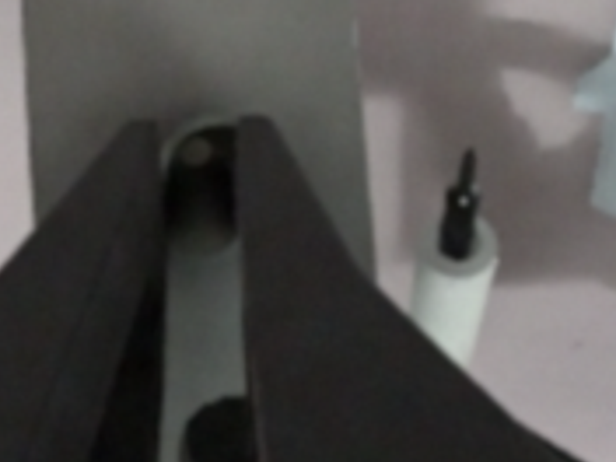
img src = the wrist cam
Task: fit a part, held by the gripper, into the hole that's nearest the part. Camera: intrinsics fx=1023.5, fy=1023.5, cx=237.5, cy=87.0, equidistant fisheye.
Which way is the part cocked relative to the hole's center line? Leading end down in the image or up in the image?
down

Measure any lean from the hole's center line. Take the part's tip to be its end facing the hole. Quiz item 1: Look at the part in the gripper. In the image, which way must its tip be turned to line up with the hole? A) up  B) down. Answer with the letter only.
A

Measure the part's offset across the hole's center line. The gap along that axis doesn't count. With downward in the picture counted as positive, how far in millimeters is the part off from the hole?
+4.8 mm

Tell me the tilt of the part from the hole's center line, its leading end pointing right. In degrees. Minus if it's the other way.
-0.8

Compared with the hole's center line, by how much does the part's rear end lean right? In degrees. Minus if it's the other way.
0.8

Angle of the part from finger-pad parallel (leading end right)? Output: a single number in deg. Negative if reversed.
-1.0
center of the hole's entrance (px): (216, 176)
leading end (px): (202, 222)
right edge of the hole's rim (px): (278, 176)
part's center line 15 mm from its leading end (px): (195, 156)
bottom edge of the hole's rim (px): (216, 239)
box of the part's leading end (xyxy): [163, 188, 241, 257]
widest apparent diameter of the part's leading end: 78 px
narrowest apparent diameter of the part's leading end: 70 px
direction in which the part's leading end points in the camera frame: [0.01, 0.51, 0.86]

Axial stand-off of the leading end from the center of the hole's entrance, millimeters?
Hard to tell from nearly end-on: about 0 to 6 mm. A side view would settle it.
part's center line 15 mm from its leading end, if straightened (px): (191, 222)
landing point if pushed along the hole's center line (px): (203, 222)
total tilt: 23.5 deg
